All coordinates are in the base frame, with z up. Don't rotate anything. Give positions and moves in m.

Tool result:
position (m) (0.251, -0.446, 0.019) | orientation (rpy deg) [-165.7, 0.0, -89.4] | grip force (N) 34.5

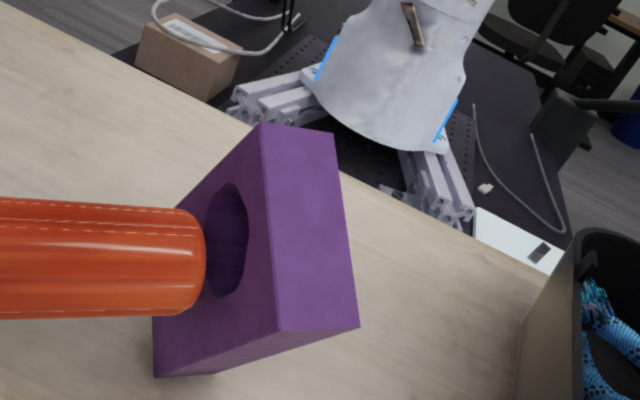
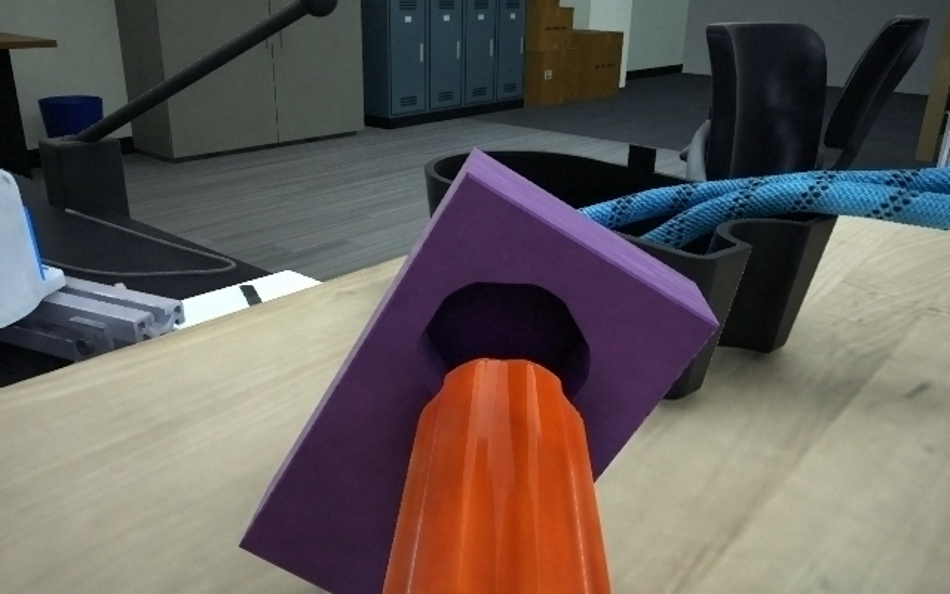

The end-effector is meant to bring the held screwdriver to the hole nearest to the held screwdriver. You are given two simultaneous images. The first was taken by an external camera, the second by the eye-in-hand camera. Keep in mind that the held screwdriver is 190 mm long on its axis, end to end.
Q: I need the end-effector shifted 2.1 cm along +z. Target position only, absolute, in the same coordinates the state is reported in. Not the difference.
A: (0.251, -0.446, 0.040)
